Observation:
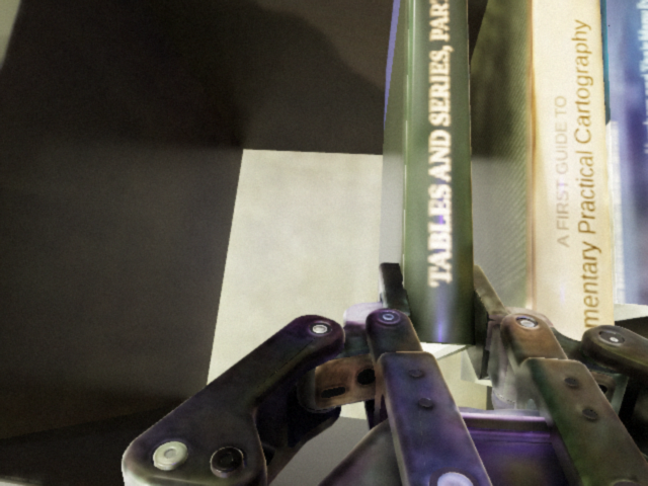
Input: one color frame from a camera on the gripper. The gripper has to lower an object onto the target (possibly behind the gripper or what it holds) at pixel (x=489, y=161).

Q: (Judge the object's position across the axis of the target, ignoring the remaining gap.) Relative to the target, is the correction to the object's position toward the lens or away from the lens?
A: Away from the lens

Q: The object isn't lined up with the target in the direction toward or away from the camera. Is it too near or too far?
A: Too near

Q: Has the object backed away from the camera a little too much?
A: No

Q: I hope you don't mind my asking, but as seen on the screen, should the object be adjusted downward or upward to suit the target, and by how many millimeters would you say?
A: Downward, 8 mm

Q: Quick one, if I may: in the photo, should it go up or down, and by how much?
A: Down, 8 mm

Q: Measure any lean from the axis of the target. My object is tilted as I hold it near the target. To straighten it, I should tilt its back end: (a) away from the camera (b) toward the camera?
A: a

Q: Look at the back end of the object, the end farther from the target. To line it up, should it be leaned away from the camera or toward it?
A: Away
